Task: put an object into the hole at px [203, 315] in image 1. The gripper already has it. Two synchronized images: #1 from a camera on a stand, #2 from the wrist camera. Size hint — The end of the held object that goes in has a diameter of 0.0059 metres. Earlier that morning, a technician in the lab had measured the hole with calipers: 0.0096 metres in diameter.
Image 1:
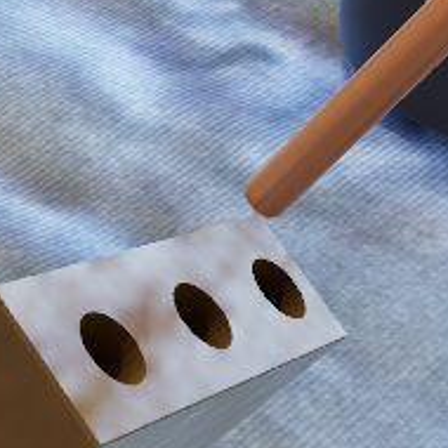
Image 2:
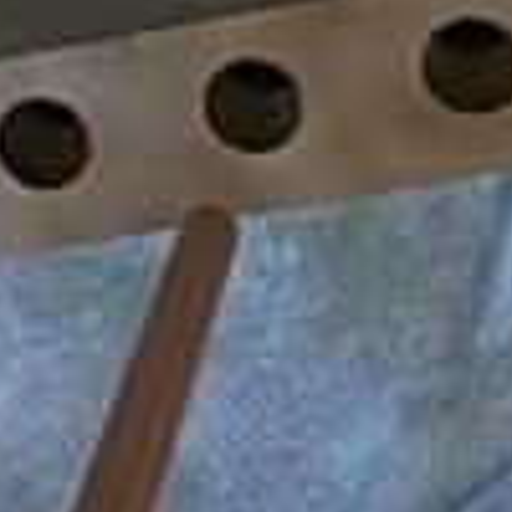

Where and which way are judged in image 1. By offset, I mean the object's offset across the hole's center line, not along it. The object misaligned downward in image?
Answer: No
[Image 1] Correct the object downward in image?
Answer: Yes
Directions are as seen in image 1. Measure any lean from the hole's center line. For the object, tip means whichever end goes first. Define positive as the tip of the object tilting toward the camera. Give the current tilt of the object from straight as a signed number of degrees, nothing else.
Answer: 8
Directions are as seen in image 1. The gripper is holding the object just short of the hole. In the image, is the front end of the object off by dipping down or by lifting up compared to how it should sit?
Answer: down
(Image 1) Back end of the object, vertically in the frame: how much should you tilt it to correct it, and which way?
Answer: 4°, down
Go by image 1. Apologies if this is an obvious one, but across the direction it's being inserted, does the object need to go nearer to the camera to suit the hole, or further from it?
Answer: nearer
